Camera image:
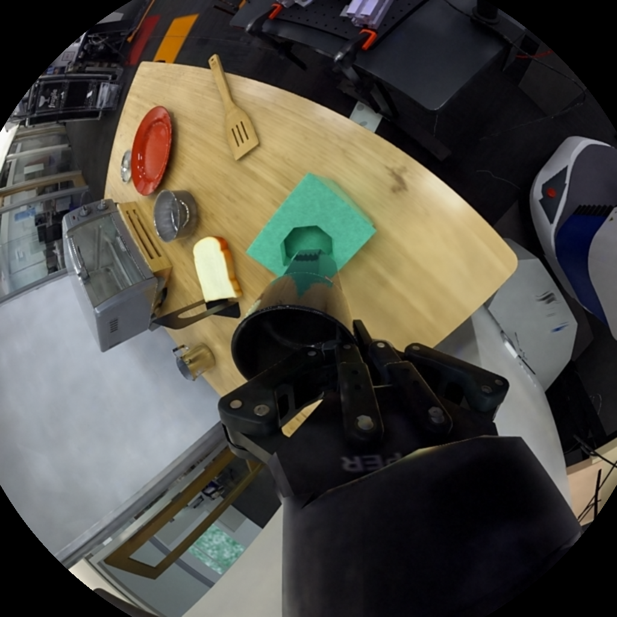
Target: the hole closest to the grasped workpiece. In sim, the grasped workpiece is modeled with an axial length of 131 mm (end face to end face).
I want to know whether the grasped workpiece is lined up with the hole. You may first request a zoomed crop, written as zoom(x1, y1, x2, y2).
zoom(230, 140, 430, 340)
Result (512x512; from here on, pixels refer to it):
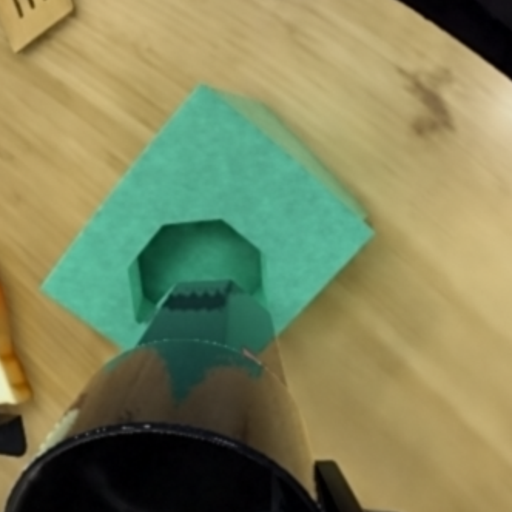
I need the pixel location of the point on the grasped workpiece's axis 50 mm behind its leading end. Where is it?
(197, 399)
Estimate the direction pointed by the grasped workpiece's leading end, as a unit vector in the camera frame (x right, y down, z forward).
[0.09, -0.52, 0.85]
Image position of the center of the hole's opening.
(199, 288)
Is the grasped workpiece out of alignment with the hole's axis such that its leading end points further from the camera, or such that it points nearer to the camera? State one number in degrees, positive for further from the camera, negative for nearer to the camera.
-1.1
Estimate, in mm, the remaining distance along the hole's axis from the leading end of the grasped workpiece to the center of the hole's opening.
27.4 mm
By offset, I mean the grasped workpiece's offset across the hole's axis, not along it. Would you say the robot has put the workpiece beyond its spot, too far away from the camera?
Yes
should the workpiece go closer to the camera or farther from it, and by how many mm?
closer to the camera, 13.2 mm
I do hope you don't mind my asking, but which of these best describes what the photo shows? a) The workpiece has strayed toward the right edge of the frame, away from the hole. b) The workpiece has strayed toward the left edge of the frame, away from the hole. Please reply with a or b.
a
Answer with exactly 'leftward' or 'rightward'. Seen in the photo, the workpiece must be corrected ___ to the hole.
leftward
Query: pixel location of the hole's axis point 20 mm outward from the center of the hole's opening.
(199, 303)
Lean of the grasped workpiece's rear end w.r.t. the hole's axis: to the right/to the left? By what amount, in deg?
Left, 4.9°
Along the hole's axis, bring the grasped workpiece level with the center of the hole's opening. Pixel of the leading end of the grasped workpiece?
(208, 316)
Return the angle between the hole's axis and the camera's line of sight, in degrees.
17.5°
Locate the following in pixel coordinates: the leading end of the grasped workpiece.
(209, 339)
